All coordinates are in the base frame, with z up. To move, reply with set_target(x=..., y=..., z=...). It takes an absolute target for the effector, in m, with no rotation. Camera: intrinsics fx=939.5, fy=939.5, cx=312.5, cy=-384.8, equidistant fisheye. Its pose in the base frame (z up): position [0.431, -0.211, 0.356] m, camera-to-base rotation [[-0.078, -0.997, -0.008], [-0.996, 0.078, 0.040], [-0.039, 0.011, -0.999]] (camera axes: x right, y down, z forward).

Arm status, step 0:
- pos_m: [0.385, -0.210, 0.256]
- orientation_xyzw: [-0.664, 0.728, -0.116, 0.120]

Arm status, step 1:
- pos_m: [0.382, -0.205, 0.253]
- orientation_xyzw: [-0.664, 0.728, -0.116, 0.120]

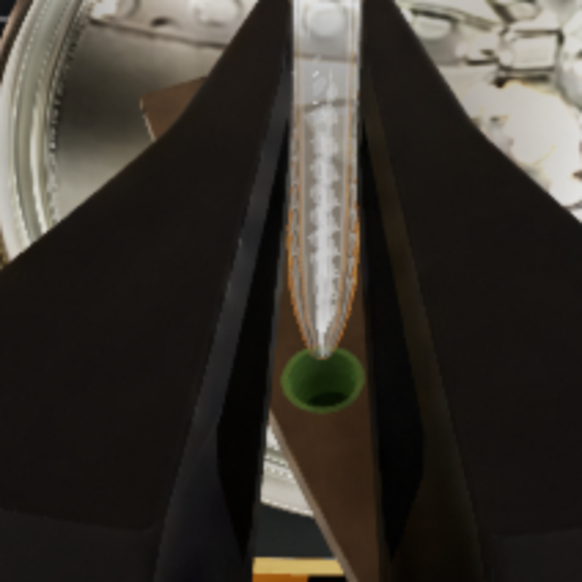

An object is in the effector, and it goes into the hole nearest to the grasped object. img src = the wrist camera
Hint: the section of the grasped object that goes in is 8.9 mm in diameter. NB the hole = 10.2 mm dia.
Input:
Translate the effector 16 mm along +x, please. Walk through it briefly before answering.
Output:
Now at [0.382, -0.205, 0.253]
Move by [0.016, 0.000, 0.000]
x: 0.382 + 0.016 = 0.398
y: -0.205 + 0.000 = -0.205
z: 0.253 + 0.000 = 0.253
Final answer: set_target(x=0.398, y=-0.205, z=0.253)

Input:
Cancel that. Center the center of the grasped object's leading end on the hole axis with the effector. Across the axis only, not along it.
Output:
set_target(x=0.380, y=-0.205, z=0.257)

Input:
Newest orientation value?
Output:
[-0.664, 0.728, -0.116, 0.120]

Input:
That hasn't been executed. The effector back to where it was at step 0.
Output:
set_target(x=0.385, y=-0.210, z=0.256)
